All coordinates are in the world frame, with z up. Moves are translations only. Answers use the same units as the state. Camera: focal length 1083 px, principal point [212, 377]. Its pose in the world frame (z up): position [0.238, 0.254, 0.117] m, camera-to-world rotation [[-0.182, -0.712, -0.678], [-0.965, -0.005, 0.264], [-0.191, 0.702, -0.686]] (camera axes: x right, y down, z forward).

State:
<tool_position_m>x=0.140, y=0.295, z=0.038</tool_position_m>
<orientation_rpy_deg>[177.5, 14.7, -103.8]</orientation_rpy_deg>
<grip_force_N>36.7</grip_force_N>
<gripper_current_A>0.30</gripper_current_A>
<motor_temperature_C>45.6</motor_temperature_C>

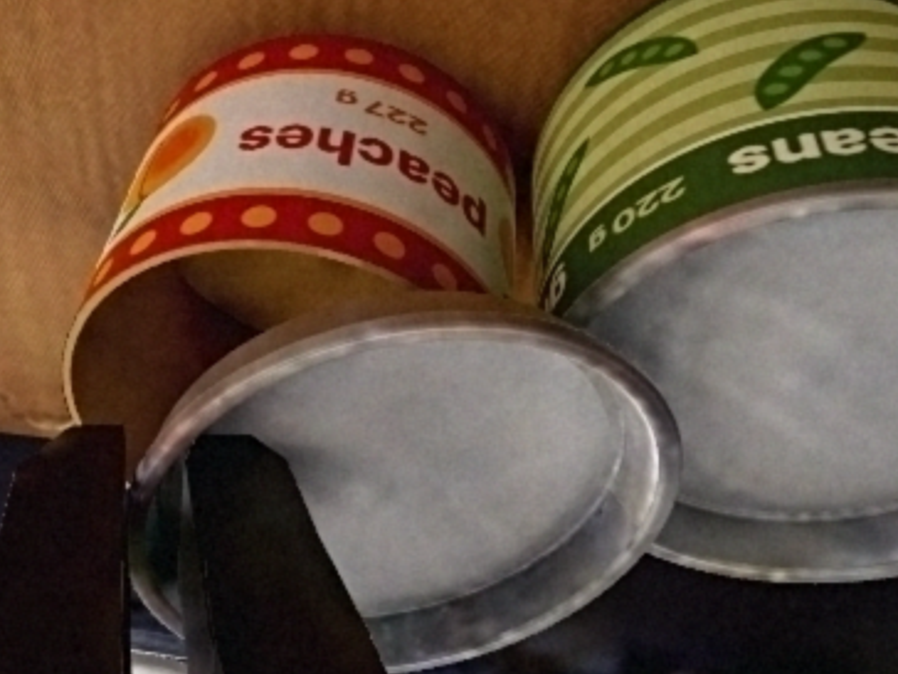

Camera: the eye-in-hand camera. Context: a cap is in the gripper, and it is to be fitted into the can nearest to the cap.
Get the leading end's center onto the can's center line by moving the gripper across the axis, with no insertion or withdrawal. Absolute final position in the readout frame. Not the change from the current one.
x=0.133, y=0.312, z=0.038
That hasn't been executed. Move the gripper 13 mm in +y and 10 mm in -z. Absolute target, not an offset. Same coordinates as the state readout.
x=0.140, y=0.308, z=0.028
